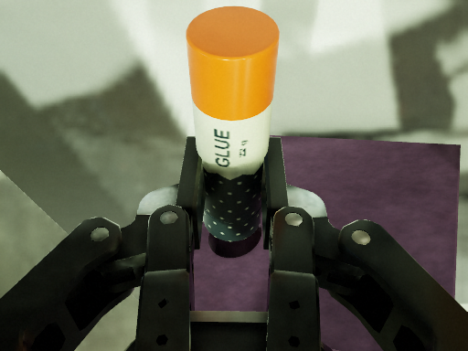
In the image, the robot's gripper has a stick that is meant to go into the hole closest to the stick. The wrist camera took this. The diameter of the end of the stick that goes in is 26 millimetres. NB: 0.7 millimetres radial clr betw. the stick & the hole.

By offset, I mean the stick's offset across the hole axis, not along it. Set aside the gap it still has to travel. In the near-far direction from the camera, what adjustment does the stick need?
Move it farther from the camera.
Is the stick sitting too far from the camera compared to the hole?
No
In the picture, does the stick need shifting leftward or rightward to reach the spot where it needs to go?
It needs shifting leftward.
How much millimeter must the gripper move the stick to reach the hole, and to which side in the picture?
2 mm to the left
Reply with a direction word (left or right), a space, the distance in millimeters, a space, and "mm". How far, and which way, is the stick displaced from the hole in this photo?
right 2 mm
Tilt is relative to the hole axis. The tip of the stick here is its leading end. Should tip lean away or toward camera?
toward
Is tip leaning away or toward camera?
away
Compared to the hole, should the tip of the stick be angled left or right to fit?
Right.
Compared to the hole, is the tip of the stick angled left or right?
Left.
